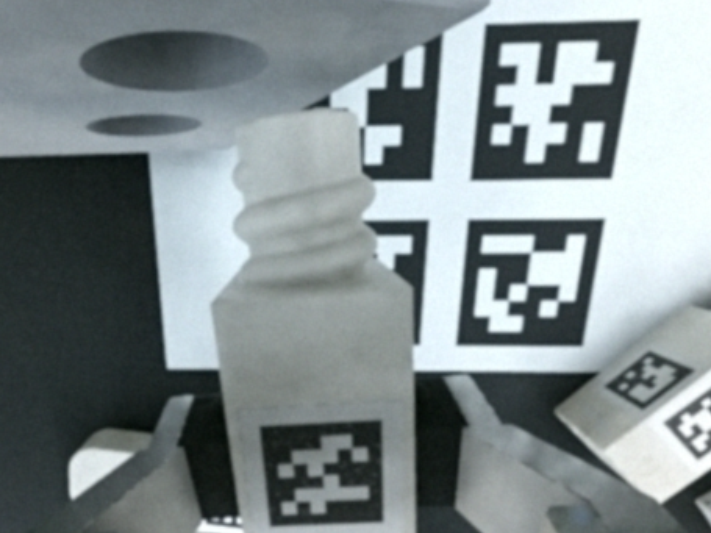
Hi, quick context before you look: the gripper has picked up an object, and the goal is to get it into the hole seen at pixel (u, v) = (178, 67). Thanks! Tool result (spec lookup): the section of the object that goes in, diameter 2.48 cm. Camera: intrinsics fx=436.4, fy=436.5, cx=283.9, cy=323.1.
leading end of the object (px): (296, 121)
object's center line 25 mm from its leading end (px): (308, 273)
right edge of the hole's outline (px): (269, 61)
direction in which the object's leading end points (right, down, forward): [-0.09, -0.96, -0.27]
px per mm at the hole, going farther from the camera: 2.4
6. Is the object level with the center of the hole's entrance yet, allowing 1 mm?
no
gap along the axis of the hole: 8 mm
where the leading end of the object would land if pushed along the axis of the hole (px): (292, 69)
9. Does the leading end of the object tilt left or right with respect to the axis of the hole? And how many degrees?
1° left
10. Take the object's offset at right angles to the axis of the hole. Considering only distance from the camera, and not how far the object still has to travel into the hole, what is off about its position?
It is too far from the camera
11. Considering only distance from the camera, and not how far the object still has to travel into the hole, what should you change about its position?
Move it closer to the camera
